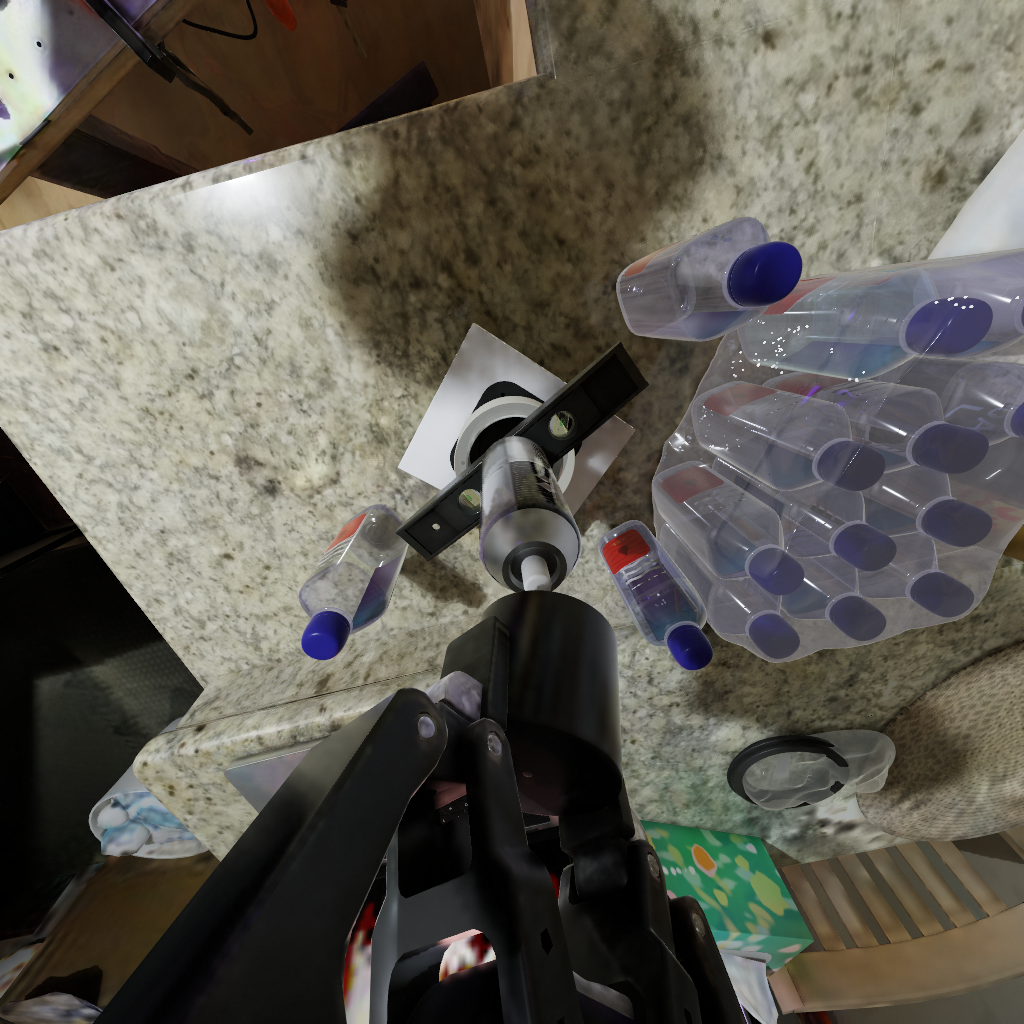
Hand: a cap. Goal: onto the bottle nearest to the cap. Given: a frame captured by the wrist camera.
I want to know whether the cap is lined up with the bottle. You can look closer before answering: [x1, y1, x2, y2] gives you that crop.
[450, 530, 670, 750]
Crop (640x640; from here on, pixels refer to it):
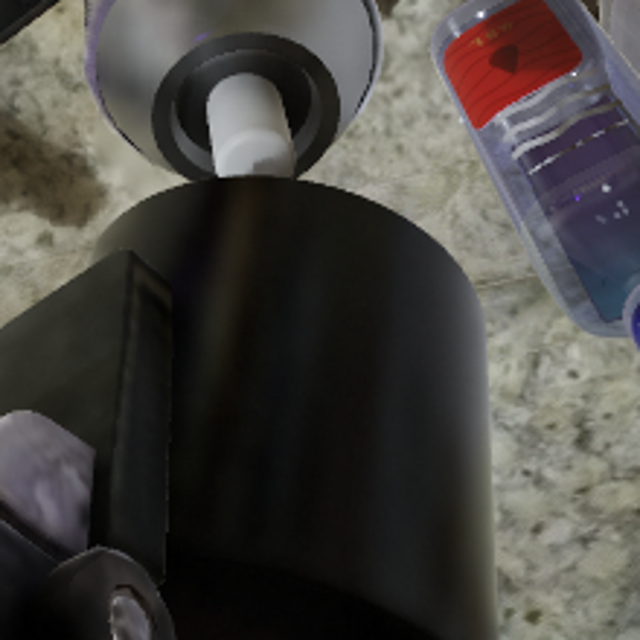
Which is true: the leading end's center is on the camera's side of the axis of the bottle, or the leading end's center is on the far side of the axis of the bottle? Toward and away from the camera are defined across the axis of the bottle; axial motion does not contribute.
Far side
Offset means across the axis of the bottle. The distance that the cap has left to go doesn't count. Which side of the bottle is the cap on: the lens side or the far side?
the far side
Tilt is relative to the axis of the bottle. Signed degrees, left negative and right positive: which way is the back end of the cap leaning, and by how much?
-15°
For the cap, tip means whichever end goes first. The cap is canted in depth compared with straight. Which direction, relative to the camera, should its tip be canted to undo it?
Away from the camera
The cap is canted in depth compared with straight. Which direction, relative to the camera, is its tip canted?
Toward the camera
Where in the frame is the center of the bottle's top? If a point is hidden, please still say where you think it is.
(256, 167)
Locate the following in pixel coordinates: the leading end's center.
(278, 323)
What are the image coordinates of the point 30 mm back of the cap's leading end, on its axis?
(248, 547)
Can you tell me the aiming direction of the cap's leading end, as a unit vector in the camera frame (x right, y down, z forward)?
[0.17, -0.54, 0.82]
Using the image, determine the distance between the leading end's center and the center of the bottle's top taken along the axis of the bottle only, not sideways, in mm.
27.8 mm
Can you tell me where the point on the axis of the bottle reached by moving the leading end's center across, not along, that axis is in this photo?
(281, 296)
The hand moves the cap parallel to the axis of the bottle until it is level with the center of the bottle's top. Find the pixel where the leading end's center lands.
(253, 192)
